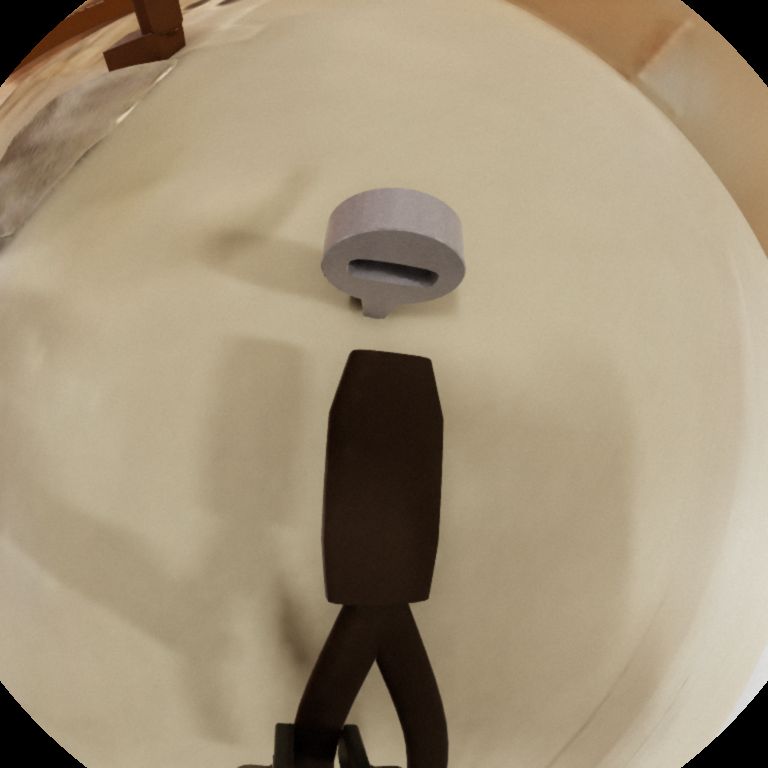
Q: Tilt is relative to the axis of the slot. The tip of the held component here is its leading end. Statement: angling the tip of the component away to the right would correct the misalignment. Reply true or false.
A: true

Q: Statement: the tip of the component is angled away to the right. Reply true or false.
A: false

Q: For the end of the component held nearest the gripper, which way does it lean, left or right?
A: right
